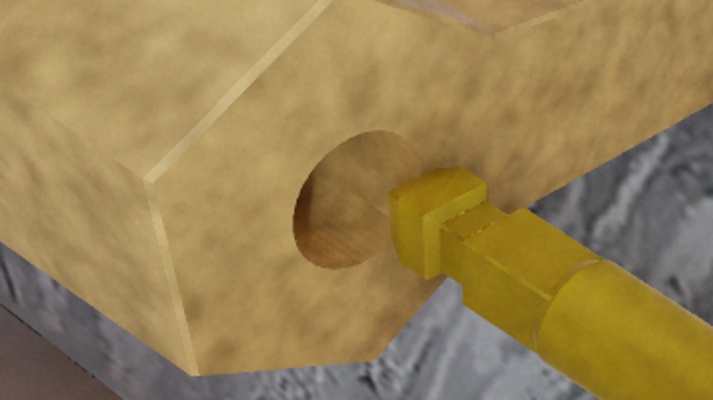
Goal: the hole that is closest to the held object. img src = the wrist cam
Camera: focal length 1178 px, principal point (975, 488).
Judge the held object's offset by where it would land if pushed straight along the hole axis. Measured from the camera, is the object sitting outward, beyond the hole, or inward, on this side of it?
Outward
